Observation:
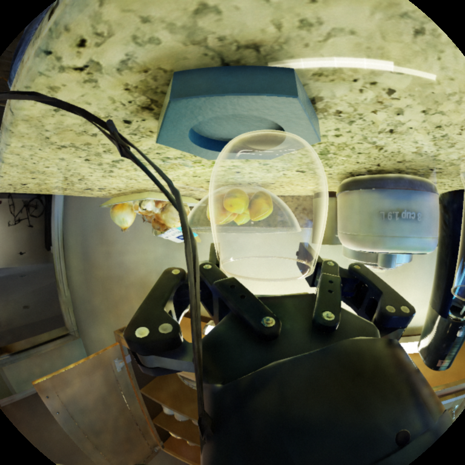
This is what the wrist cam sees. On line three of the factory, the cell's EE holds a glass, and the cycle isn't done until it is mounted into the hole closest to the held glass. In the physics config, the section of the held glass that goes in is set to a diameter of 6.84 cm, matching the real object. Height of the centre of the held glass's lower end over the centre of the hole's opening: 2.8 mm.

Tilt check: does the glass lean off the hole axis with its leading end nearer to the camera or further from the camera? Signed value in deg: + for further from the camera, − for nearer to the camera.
-2
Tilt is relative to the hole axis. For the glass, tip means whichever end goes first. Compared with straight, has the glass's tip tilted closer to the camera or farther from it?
Closer to the camera.
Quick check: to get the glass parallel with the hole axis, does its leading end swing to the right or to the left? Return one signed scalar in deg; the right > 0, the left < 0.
0
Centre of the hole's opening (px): [237, 137]
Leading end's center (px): [268, 141]
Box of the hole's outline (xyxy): [188, 114, 286, 153]
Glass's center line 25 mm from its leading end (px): [268, 174]
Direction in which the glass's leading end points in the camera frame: [0.01, -1.00, -0.09]
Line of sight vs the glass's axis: 69°
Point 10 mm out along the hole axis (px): [237, 150]
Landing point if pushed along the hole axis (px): [268, 138]
